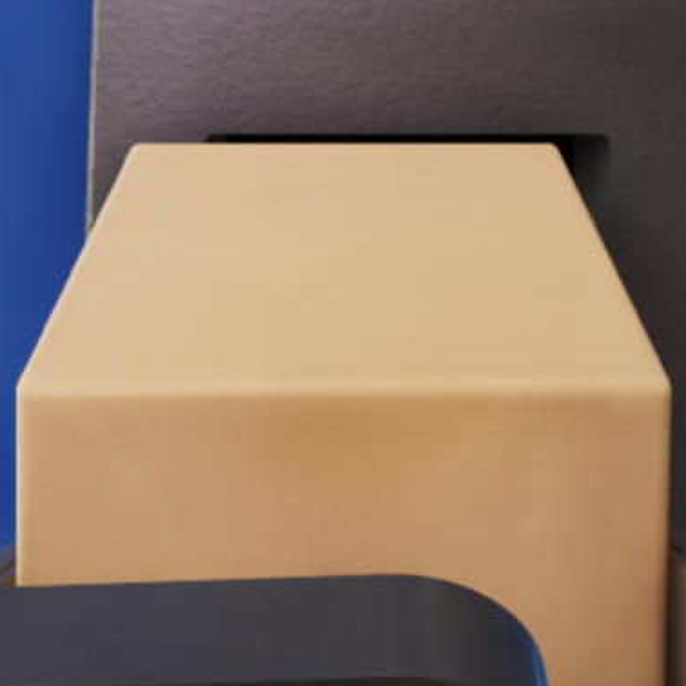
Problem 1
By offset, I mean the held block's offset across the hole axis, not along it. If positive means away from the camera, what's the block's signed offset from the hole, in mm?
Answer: -4.1 mm
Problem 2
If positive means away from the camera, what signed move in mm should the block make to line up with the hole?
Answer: +4.1 mm
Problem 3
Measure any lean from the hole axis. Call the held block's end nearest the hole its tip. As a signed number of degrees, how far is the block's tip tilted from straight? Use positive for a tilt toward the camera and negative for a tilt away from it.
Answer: +11°
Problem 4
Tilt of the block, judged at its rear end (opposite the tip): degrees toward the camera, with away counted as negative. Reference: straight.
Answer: -11°
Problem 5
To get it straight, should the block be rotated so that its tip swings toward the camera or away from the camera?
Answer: Away from the camera
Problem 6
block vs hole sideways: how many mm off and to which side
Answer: 9.2 mm, left
